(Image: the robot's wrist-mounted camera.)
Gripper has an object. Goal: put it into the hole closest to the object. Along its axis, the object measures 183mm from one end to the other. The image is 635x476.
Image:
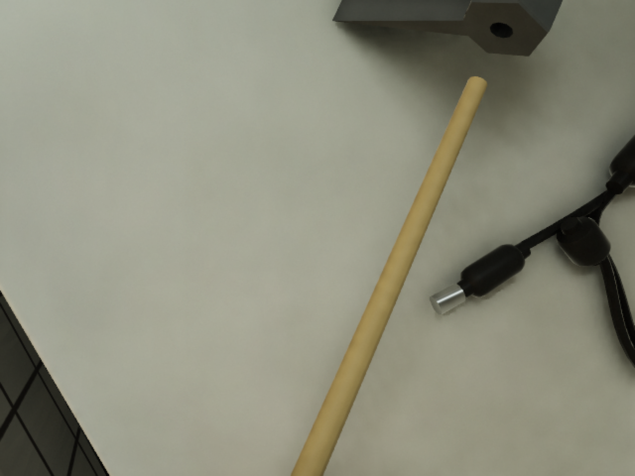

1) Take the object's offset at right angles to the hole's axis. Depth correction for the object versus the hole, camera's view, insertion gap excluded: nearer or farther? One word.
farther

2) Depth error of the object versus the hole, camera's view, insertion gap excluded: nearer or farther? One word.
nearer

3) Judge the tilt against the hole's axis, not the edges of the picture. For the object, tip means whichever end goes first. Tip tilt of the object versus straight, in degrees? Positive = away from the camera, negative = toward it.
+5.2°

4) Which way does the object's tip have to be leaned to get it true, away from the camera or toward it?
Toward
